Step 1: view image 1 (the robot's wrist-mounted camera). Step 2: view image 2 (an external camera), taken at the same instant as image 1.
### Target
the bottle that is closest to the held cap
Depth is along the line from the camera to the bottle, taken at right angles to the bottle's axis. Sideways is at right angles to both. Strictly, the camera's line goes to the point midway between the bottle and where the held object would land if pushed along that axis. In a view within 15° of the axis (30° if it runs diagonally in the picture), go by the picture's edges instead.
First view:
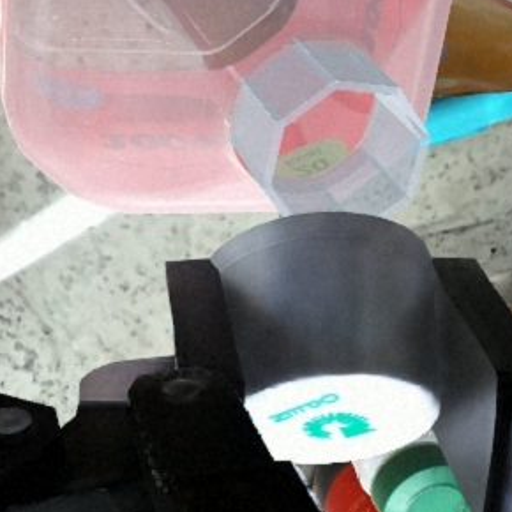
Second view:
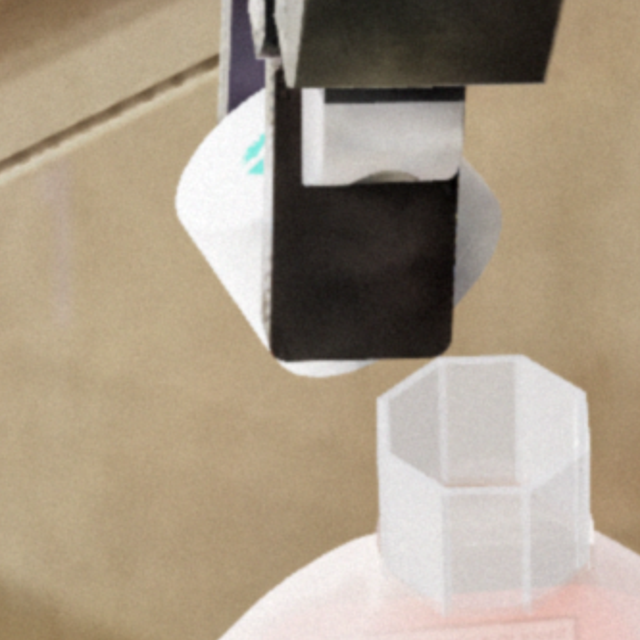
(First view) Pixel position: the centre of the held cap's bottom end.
(315, 274)

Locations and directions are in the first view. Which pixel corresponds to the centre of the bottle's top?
(346, 162)

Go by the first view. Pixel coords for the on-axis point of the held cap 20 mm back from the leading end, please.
(328, 400)

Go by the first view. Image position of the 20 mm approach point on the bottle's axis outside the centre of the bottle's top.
(395, 220)

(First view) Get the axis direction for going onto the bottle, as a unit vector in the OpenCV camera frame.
[-0.24, -0.48, 0.84]

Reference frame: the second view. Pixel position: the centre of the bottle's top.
(482, 423)

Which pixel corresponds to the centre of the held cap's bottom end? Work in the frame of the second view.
(387, 278)

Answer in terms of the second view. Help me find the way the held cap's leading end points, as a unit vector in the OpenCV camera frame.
[0.51, 0.69, 0.52]

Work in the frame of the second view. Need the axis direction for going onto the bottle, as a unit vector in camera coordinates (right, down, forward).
[-0.01, 0.77, 0.64]

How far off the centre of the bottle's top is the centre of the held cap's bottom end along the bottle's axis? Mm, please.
16 mm

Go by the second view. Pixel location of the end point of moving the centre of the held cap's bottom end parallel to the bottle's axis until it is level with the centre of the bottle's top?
(391, 382)

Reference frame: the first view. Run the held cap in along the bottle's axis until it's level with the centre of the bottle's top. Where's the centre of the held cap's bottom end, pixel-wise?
(281, 223)

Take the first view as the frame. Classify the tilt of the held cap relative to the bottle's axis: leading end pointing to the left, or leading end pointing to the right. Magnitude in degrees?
right, 25 degrees

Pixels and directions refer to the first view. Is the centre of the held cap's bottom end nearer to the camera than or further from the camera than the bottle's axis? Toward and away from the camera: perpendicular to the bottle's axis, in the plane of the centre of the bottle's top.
further

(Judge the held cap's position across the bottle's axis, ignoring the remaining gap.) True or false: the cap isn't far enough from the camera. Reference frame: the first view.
False

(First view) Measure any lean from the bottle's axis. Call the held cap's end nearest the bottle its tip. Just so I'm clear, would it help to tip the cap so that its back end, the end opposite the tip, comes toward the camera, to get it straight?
Yes

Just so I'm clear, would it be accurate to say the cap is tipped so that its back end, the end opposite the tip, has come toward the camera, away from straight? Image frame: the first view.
No
